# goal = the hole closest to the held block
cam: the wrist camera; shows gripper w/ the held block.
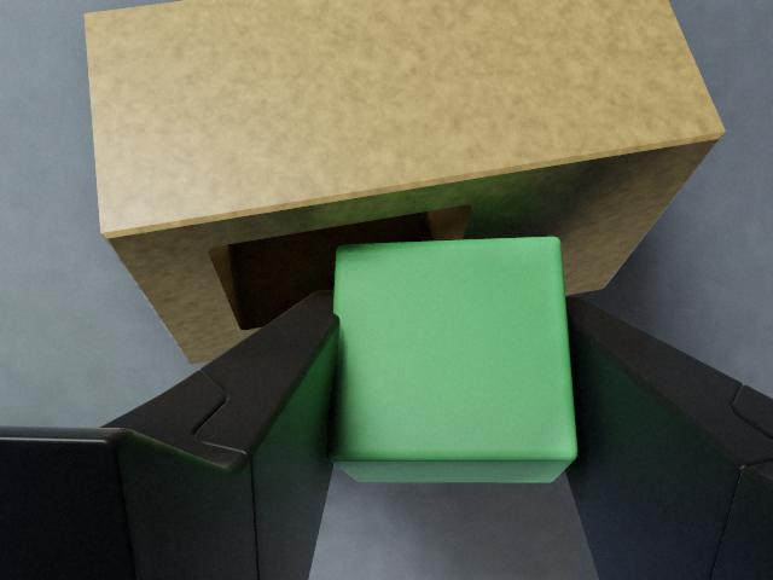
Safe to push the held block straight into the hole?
Not yet. Swing the held block's back end 13° right, pivoting on its leading end. Turn it 8° clockwise, as seen from its back end. Shift the held block 15.3 mm left. Then guide it straight in.

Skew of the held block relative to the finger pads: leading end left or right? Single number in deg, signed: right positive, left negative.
-1

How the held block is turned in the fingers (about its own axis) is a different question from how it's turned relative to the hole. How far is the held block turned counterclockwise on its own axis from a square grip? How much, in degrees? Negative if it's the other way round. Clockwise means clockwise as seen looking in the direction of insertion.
6

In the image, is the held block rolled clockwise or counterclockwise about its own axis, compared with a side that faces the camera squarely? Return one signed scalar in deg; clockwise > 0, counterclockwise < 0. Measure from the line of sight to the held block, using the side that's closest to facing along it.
-1
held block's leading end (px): [450, 266]
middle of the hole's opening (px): [344, 274]
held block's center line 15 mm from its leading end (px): [451, 367]
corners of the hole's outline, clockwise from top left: [206, 248], [473, 203], [446, 293], [240, 331]
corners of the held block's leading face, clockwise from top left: [339, 233], [559, 226], [541, 293], [363, 297]
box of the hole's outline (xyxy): [206, 203, 473, 331]
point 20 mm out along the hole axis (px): [370, 406]
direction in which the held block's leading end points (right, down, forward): [0.01, -0.94, 0.34]
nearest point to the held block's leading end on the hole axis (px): [347, 289]
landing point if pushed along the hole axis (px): [446, 251]
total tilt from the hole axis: 13°
